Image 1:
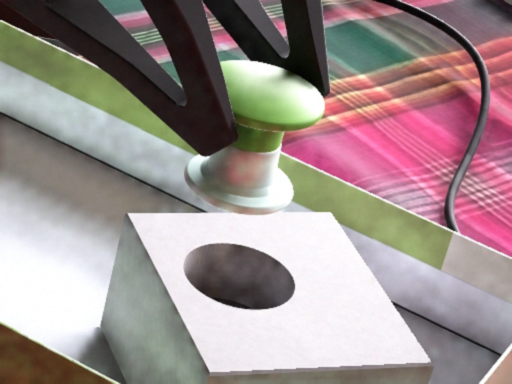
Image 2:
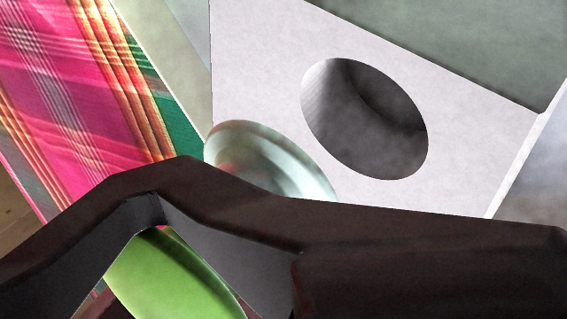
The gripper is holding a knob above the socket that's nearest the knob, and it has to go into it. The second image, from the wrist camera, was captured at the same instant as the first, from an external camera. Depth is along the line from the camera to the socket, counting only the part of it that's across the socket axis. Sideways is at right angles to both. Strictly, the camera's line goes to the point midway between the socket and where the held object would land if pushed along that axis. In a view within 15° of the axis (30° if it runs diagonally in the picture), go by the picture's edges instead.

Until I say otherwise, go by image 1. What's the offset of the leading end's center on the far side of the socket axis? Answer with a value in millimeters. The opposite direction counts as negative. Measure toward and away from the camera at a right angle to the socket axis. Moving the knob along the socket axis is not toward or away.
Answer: -5
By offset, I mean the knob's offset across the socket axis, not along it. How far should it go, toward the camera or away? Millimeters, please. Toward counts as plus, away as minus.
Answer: -5 mm
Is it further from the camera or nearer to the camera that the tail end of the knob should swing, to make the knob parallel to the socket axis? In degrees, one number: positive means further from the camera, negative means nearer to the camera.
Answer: 0
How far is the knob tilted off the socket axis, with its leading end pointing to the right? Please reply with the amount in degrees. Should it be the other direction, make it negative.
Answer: 0
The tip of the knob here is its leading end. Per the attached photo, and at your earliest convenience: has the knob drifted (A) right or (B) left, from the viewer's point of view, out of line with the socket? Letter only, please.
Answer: B
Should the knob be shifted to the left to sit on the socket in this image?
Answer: No
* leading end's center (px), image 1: [237, 186]
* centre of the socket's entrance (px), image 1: [239, 275]
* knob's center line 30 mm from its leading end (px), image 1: [261, 92]
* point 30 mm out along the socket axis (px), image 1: [262, 188]
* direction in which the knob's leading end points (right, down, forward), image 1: [-0.21, 0.84, 0.50]
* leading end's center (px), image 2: [273, 185]
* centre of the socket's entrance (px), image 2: [360, 122]
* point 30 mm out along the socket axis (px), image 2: [282, 208]
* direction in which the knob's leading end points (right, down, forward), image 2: [0.57, -0.60, 0.55]
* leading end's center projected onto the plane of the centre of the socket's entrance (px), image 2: [360, 92]
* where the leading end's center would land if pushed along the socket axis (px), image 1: [214, 279]
